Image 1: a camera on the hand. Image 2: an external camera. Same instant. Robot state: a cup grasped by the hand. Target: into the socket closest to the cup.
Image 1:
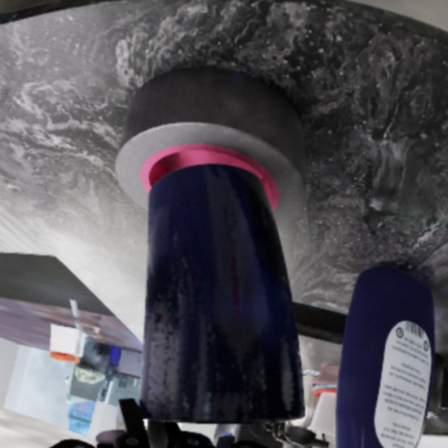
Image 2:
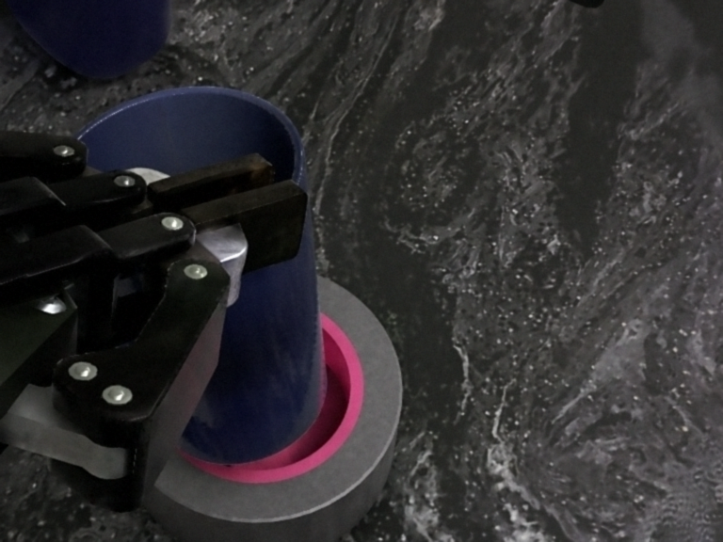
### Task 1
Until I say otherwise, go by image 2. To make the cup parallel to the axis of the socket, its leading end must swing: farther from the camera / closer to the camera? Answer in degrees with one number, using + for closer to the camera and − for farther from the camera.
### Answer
-11
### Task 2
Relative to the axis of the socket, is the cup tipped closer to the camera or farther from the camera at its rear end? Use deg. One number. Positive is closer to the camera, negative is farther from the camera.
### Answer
-11
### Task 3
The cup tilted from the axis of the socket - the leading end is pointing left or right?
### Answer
right
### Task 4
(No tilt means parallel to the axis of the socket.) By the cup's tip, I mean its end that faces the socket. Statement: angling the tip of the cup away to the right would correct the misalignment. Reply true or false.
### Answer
false
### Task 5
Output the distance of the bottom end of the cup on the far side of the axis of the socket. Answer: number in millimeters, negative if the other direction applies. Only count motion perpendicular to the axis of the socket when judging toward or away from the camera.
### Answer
-8.6
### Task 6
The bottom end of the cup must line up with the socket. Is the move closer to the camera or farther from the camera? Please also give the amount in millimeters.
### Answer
farther, 8.6 mm
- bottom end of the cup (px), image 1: [207, 194]
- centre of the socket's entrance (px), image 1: [209, 189]
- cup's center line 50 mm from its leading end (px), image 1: [218, 290]
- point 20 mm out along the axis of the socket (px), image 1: [205, 221]
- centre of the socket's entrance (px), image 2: [258, 384]
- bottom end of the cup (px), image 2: [242, 394]
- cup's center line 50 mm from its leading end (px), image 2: [212, 301]
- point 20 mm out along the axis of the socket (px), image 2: [257, 358]
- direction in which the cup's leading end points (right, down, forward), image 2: [0.12, 0.67, 0.73]
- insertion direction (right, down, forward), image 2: [-0.05, 0.53, 0.84]
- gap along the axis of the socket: 9.9 mm
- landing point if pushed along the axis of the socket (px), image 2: [243, 407]
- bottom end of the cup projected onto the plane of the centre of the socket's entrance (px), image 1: [209, 178]
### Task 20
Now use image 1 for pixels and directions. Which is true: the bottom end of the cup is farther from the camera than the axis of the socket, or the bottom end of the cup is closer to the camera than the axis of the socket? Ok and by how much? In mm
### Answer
closer, 10.4 mm
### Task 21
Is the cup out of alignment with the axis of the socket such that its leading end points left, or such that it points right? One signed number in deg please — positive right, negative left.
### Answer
-14
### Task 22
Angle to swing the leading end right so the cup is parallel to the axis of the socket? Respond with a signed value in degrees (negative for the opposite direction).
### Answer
+14
